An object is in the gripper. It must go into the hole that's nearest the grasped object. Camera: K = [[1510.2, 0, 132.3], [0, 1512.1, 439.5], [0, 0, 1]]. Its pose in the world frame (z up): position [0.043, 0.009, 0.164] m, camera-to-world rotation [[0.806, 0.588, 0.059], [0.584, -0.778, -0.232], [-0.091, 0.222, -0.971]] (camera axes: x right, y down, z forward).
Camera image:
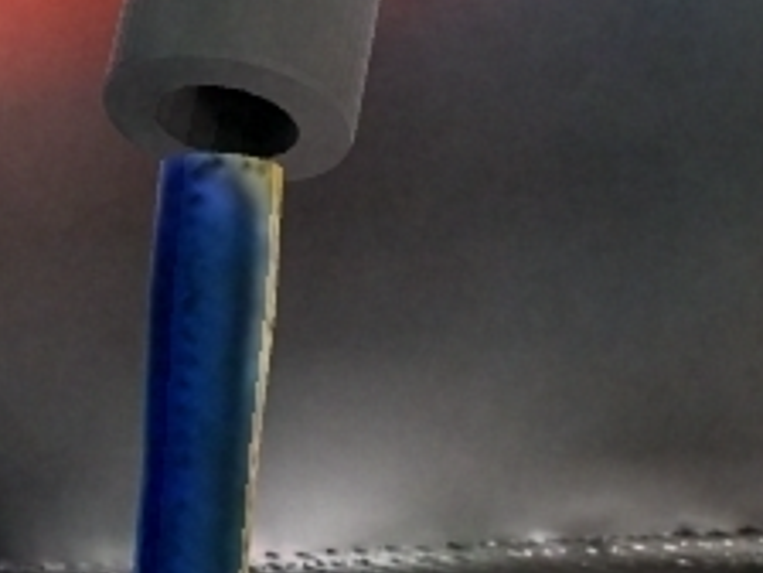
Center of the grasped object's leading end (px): (221, 167)
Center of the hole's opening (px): (226, 123)
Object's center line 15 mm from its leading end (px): (203, 397)
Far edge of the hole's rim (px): (219, 156)
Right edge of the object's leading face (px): (283, 171)
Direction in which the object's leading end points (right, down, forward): [0.08, -1.00, 0.04]
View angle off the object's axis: 77°
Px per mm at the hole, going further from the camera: 7.0
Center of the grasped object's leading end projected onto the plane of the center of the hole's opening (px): (233, 110)
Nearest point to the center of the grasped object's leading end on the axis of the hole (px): (214, 179)
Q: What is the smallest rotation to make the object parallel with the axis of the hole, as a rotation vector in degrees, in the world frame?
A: [-10, -9, -6]
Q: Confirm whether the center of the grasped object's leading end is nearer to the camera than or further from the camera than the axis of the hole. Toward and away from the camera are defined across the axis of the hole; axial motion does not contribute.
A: Nearer
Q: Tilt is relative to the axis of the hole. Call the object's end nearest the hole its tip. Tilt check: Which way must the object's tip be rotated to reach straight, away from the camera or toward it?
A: The tip must be rotated 13° away from the camera.
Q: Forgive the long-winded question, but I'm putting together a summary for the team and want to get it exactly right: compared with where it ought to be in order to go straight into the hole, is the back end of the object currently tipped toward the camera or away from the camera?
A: Away
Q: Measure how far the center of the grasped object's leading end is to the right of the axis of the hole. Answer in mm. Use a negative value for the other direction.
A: 0
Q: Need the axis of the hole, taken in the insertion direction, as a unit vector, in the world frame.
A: [-0.38, 0.79, -0.48]
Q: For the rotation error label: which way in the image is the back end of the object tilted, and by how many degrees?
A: Right, 7°
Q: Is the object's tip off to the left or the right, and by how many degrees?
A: The left, 7°
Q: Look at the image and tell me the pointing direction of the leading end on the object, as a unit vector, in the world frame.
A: [-0.52, 0.81, -0.27]
